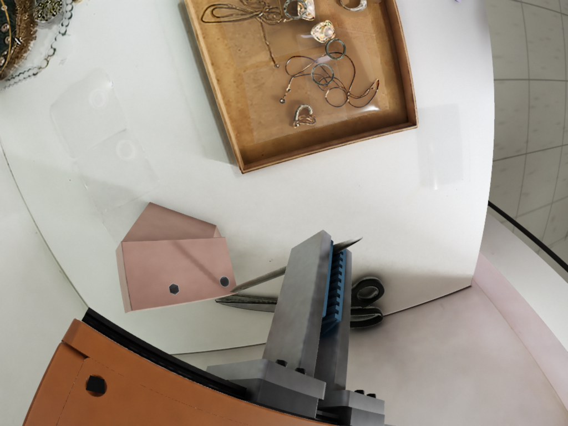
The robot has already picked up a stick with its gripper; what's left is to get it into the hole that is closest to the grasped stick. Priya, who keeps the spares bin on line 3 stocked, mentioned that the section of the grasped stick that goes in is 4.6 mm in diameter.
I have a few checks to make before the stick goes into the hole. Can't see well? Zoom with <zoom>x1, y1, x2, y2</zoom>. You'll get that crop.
<zoom>190, 250, 290, 350</zoom>
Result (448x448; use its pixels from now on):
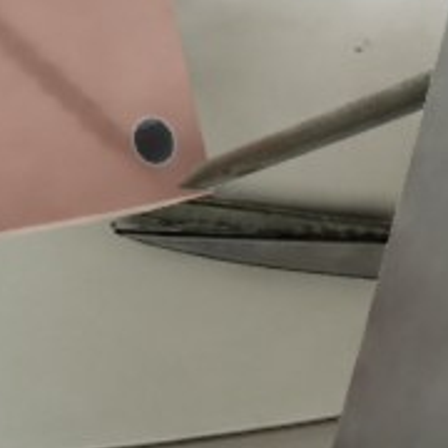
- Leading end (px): (179, 185)
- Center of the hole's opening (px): (154, 140)
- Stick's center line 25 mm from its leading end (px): (255, 156)
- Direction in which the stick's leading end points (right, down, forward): [-0.61, 0.40, 0.68]
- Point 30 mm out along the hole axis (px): (252, 104)
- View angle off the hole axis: 32 degrees
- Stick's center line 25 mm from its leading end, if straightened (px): (263, 159)
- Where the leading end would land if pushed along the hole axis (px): (172, 187)

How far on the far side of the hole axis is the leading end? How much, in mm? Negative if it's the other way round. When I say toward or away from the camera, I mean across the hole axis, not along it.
+0.2

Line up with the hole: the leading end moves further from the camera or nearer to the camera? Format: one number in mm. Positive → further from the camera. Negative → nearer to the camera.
-0.2

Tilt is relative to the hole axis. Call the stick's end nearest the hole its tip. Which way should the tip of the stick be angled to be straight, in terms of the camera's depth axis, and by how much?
Toward the camera, 3°

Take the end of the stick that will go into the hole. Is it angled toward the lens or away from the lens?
Away from the lens

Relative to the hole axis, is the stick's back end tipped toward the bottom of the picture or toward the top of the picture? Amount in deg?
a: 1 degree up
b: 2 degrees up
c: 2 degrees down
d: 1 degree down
b

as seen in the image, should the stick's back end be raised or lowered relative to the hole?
it should be lowered.
